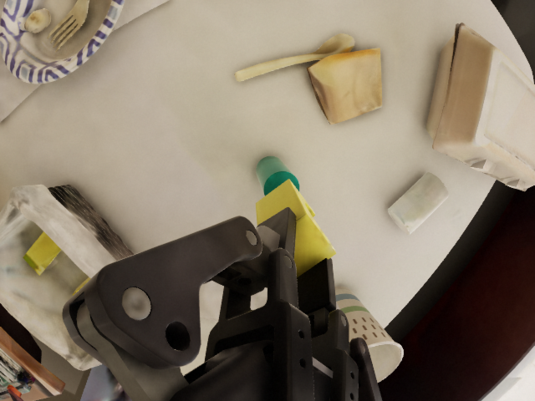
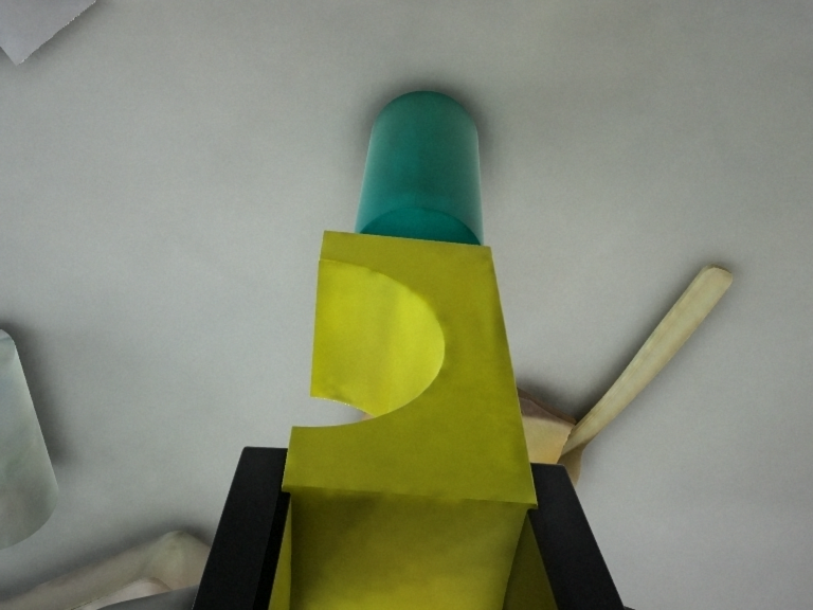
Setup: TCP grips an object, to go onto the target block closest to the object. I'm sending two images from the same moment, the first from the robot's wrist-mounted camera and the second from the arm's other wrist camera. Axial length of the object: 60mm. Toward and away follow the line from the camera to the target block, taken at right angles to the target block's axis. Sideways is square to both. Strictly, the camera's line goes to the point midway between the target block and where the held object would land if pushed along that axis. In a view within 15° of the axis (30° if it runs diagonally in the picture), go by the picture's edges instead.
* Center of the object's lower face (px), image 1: (284, 206)
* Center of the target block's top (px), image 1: (282, 189)
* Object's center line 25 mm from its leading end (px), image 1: (289, 221)
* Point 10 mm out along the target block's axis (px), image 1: (284, 193)
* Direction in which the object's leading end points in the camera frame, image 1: [-0.07, -0.35, 0.93]
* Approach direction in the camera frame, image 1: [-0.13, -0.34, 0.93]
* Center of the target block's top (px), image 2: (416, 268)
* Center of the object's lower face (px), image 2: (399, 307)
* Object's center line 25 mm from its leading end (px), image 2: (398, 394)
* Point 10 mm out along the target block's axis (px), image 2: (415, 296)
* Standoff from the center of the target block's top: 21.1 mm
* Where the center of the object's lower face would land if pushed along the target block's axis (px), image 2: (403, 245)
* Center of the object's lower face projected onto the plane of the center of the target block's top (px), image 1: (279, 196)

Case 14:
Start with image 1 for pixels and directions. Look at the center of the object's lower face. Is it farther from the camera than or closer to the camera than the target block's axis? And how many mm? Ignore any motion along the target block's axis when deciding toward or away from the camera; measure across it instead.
4.2 mm farther

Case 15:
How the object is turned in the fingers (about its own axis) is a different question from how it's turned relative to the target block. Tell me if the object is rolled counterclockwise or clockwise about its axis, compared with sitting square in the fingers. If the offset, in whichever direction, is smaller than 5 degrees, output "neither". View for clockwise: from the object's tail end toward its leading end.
neither

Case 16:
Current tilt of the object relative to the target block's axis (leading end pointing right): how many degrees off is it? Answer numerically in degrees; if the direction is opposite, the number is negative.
4

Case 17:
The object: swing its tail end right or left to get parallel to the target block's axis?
Right

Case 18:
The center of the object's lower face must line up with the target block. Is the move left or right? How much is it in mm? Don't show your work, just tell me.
4.7 mm right

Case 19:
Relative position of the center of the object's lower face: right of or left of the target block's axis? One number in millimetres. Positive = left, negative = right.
4.7

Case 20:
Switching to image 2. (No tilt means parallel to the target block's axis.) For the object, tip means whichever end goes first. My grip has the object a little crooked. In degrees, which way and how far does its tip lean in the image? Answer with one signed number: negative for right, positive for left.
2°
